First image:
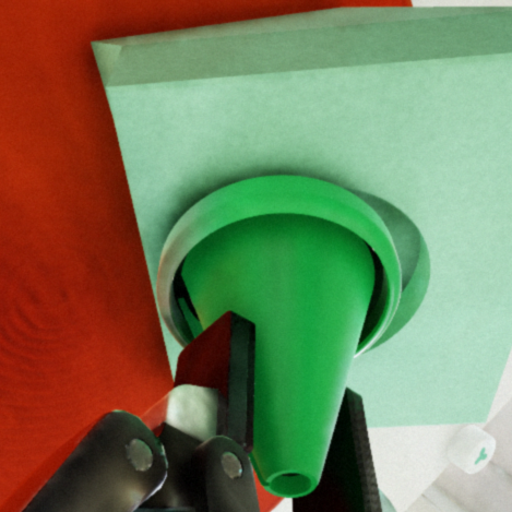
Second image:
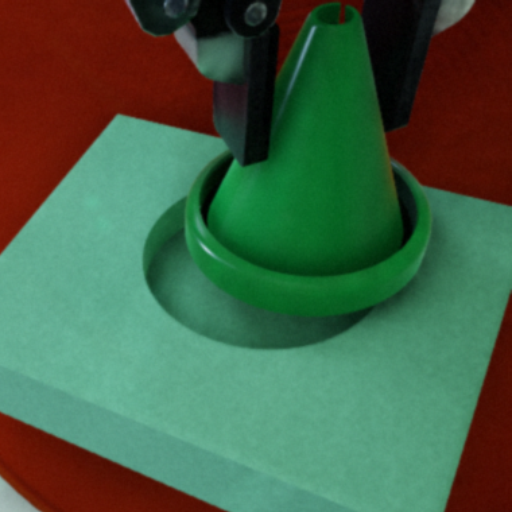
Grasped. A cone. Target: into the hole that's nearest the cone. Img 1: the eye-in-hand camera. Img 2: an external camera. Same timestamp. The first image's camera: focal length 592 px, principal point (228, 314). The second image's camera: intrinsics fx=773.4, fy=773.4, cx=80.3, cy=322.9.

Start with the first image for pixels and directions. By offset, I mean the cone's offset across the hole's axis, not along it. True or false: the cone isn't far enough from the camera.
True
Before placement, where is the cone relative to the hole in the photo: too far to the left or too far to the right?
It's too far to the left.
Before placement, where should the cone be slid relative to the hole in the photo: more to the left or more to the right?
It should be slid more to the right.
